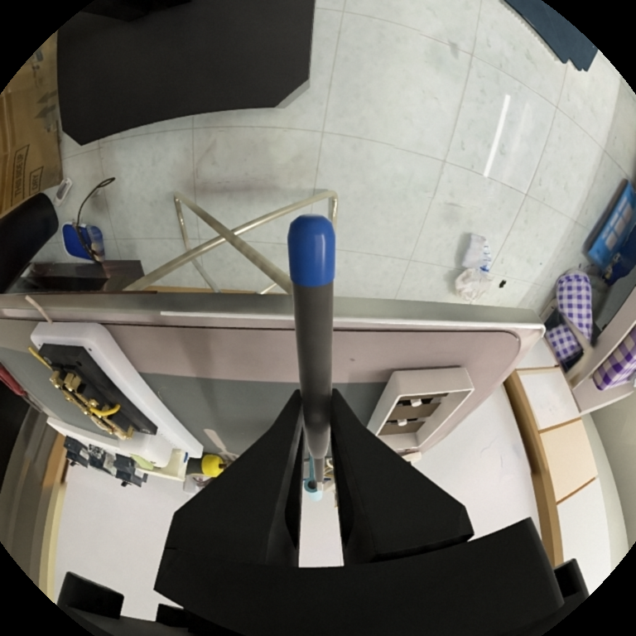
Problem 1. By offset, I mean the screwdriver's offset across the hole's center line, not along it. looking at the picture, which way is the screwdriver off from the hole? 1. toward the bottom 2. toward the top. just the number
1

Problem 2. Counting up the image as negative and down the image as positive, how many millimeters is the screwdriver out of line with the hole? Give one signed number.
+5.2 mm

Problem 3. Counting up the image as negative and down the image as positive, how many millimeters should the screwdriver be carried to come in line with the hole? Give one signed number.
-5.2 mm

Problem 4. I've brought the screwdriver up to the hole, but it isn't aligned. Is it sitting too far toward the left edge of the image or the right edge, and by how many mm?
The right edge, 5.7 mm

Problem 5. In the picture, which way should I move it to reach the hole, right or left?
left

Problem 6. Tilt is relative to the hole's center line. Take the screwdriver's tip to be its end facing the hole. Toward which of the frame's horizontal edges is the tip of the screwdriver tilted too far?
Toward the bottom edge
